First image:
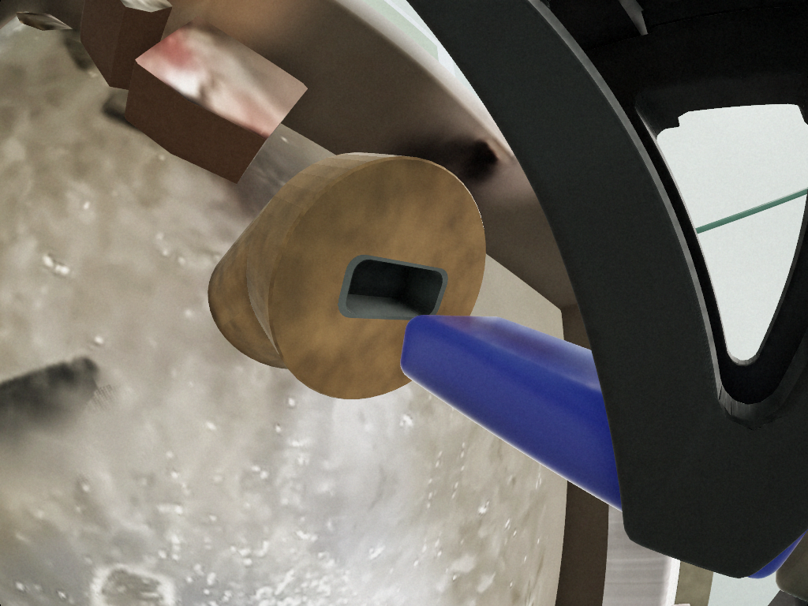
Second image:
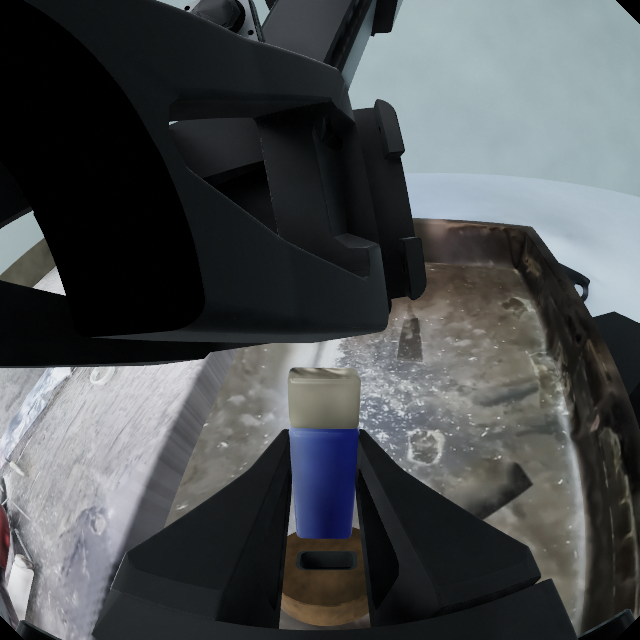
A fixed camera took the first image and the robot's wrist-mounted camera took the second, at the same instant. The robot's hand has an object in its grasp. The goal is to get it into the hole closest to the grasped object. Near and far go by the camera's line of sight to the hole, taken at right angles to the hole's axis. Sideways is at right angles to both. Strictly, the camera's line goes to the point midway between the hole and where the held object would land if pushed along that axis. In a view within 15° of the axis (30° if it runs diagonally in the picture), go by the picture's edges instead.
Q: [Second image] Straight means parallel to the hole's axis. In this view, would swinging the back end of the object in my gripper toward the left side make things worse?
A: No
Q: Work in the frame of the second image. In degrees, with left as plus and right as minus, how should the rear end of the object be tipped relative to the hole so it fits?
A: +4°
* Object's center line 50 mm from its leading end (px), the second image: (325, 447)
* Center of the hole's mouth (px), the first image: (398, 291)
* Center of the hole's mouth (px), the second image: (326, 560)
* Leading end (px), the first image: (449, 340)
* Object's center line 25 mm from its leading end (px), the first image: (565, 396)
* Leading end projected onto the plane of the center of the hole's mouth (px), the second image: (326, 556)
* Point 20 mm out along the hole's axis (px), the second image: (323, 532)
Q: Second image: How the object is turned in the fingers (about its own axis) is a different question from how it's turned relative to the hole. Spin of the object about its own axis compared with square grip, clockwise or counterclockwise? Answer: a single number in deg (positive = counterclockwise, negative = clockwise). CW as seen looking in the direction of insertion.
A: -2
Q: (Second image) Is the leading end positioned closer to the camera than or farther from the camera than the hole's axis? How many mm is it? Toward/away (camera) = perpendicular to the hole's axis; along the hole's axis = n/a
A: Farther, 3.1 mm
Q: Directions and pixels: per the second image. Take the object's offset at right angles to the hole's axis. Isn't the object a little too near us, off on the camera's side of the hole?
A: No
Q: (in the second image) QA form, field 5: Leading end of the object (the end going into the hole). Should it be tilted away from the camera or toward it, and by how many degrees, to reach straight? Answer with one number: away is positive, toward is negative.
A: -9°
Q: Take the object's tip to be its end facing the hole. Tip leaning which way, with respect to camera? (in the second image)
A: Away from the camera.
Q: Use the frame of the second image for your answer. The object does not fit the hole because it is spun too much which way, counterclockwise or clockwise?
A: counterclockwise
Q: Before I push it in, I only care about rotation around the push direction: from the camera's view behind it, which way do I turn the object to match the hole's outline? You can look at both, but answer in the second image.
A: Clockwise
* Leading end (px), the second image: (323, 532)
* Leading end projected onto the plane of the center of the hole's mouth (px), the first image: (395, 304)
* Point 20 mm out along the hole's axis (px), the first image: (464, 332)
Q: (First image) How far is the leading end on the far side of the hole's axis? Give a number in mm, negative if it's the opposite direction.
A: 1.4
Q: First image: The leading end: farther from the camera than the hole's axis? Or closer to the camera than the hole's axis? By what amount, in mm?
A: Farther, 1.4 mm
